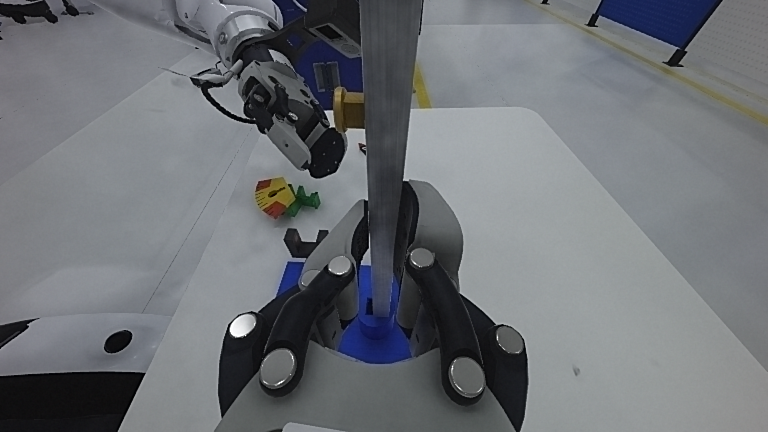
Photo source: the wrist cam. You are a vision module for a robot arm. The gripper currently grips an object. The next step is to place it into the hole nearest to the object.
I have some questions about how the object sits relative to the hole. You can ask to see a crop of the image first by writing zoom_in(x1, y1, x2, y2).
zoom_in(320, 260, 420, 360)
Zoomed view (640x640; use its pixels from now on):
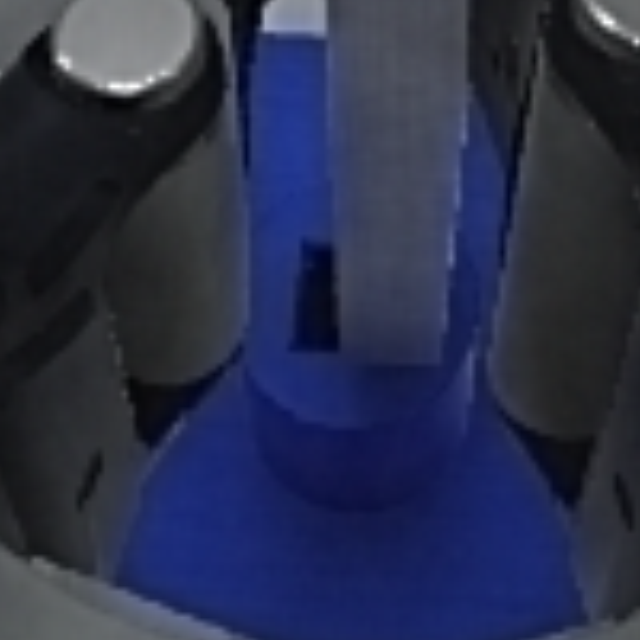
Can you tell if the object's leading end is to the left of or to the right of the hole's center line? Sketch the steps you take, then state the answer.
Lower end at (392,314), hole at (352,298)
Gap along the axis ≈ 0.9 mm
Pushed straight in, it lands at (392,316)
Its miss has a component of 38.5 px to the right
Scale that way ≈ 7.06 px/mm
Offset = 38.5 / 7.06 = 5.5 mm
Answer: right
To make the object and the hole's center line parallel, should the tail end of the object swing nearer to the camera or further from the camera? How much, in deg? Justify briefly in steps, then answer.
If it were straight, the object would be seen about 21° from end-on
It's seen about 19° from end-on
Its tail end leans 21 - 19 = 2° nearer to the camera, so its lower end points further from the camera
Answer: further, 2°
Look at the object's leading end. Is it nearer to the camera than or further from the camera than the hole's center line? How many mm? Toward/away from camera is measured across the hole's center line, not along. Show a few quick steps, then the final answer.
Lower end at (392,314), hole at (352,298)
Gap along the axis ≈ 0.9 mm
Pushed straight in, it lands at (392,316)
Its miss has a component of 20.5 px nearer to the camera
Scale that way ≈ 7.0 px/mm
Offset = 20.5 / 7.0 = 2.9 mm
Answer: nearer, 2.9 mm
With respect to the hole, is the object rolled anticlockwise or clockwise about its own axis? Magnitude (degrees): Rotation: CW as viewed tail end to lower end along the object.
anticlockwise, 1°
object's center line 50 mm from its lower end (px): (396,167)
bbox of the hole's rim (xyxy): [294, 243, 409, 354]
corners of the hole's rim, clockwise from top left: (305,243), (409,249), (403,354), (294,348)
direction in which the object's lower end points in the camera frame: [-0.02, 0.63, 0.78]
